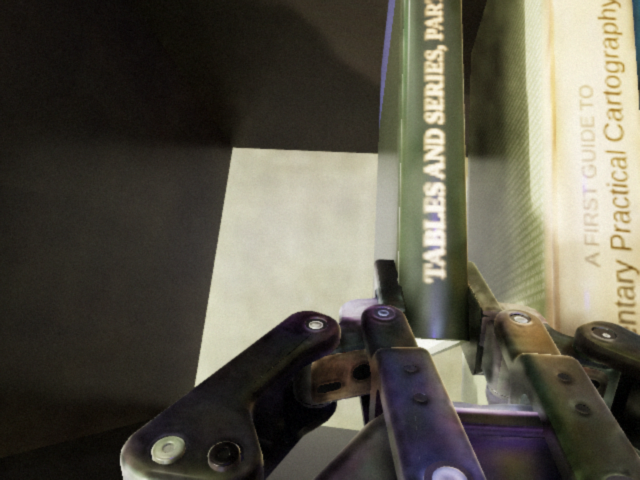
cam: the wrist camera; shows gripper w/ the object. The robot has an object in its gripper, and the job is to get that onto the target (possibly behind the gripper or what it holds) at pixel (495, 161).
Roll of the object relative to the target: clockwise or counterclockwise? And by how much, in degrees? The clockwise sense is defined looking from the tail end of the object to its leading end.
4° counterclockwise

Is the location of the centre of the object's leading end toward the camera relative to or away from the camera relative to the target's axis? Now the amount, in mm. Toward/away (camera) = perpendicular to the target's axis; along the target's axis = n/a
Unclear from this view: somewhere between 14.0 mm away and 25.0 mm away. A closer look or another angle would help.

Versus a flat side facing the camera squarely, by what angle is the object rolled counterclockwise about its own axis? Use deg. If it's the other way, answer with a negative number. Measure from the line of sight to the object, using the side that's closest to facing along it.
30

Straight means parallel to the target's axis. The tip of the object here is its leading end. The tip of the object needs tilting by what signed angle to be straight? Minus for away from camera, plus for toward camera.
+4°

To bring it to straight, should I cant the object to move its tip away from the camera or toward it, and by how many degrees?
Tip toward the camera, 4°
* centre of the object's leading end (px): (425, 141)
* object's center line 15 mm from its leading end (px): (397, 140)
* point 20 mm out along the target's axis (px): (454, 159)
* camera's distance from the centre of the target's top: 25.5 cm
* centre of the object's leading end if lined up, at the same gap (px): (425, 158)
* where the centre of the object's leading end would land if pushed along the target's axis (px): (490, 144)
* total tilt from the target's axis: 4°
